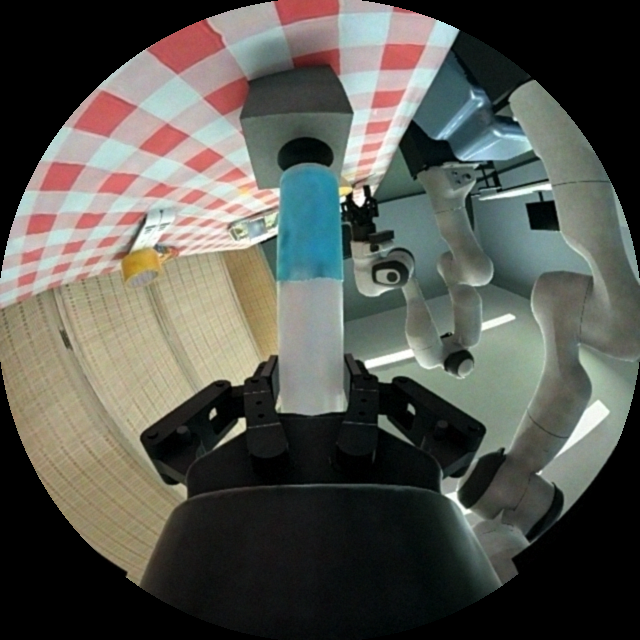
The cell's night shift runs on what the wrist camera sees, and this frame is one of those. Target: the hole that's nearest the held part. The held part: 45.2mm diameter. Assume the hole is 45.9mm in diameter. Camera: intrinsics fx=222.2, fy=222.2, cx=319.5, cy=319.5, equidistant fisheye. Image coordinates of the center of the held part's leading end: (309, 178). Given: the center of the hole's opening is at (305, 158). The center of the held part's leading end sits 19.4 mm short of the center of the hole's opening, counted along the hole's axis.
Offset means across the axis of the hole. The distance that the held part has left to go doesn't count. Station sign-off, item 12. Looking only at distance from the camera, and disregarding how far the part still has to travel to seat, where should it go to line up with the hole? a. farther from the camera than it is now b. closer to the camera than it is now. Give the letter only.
b

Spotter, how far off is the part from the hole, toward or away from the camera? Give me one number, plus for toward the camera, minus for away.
-5.1 mm

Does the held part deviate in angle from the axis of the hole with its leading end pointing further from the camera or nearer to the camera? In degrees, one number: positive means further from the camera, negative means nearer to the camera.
-7

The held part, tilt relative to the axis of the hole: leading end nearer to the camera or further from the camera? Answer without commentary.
nearer

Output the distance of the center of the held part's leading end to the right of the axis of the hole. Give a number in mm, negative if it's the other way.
2.1

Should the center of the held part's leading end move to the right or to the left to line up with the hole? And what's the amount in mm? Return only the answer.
left, 2.1 mm

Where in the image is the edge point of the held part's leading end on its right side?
(336, 178)

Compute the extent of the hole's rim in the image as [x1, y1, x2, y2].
[277, 137, 333, 176]

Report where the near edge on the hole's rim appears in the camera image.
(303, 137)

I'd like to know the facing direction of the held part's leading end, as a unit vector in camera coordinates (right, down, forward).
[-0.02, -1.00, 0.00]

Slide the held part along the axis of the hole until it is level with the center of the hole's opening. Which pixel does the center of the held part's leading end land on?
(308, 162)
